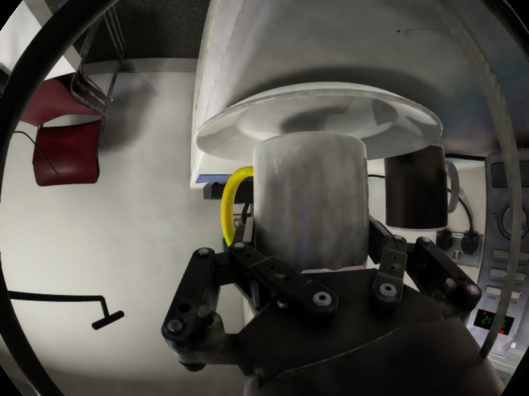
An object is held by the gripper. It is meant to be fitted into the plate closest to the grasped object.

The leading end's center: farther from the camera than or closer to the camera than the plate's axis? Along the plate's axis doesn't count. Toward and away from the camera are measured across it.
closer

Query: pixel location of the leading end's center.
[309, 148]

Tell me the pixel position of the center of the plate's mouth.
[319, 147]

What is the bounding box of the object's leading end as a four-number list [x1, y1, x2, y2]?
[254, 130, 364, 158]

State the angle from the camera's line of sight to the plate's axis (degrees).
77°

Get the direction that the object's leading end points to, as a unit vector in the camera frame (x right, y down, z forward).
[-0.02, -1.00, 0.02]

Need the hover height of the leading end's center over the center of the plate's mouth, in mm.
4 mm

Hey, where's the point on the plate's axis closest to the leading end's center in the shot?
[319, 151]

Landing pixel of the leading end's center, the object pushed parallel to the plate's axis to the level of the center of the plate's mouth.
[309, 143]
